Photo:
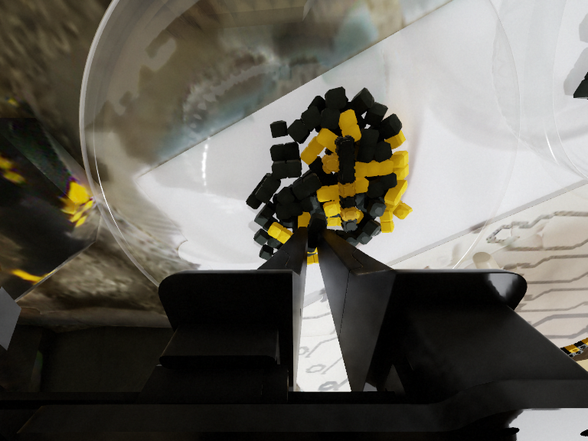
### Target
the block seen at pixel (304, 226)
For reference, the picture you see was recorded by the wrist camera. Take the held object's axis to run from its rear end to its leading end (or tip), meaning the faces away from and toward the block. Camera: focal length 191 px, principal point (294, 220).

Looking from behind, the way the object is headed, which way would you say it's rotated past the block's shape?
Clockwise.
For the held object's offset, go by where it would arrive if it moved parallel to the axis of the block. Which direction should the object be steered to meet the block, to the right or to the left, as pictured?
It should be steered to the left.
